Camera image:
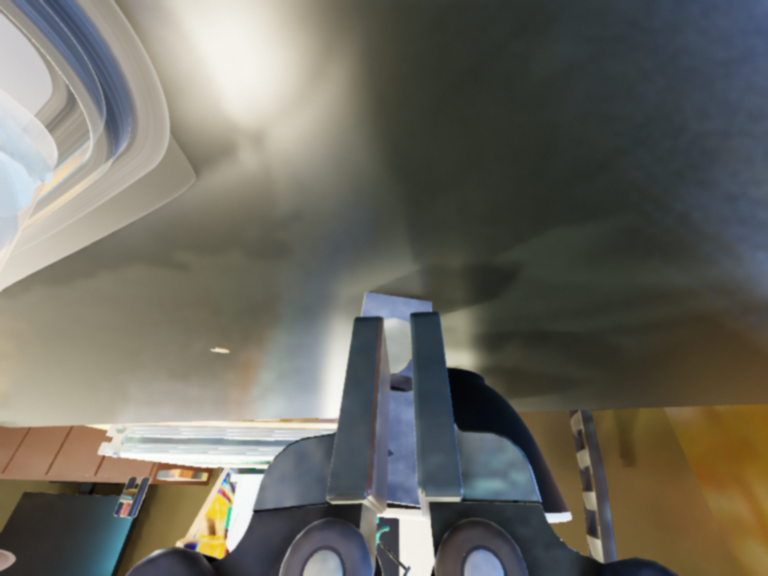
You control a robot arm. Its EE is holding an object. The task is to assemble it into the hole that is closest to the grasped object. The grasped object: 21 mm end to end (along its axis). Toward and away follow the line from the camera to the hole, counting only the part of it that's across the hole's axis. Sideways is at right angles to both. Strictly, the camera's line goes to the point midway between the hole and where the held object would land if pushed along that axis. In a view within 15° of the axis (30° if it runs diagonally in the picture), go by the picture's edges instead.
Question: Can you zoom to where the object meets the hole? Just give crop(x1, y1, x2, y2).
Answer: crop(340, 300, 470, 430)
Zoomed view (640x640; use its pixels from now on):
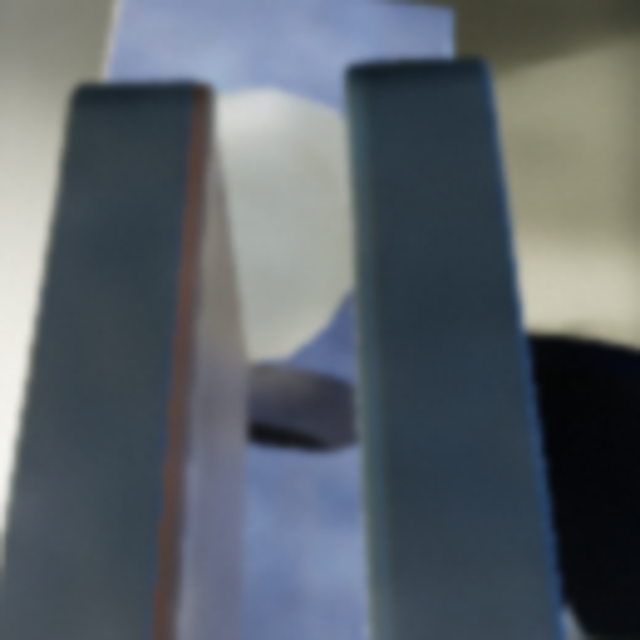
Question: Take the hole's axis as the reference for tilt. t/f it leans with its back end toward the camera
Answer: false
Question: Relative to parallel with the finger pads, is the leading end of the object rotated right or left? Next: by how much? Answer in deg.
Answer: left, 6.1°
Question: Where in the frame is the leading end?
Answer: (244, 357)
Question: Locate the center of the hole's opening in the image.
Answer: (255, 402)
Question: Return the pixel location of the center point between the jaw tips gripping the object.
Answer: (259, 210)
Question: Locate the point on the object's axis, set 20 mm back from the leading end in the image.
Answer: (268, 104)
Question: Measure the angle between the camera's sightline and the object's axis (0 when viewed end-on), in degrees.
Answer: 35.9°
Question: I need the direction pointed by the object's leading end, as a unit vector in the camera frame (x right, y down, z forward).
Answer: [-0.04, 0.78, 0.62]
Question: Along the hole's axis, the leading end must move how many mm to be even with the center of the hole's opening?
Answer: 7.7 mm
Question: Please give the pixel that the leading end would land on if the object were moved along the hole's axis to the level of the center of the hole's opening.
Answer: (230, 398)
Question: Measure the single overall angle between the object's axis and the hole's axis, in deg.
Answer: 18.0°
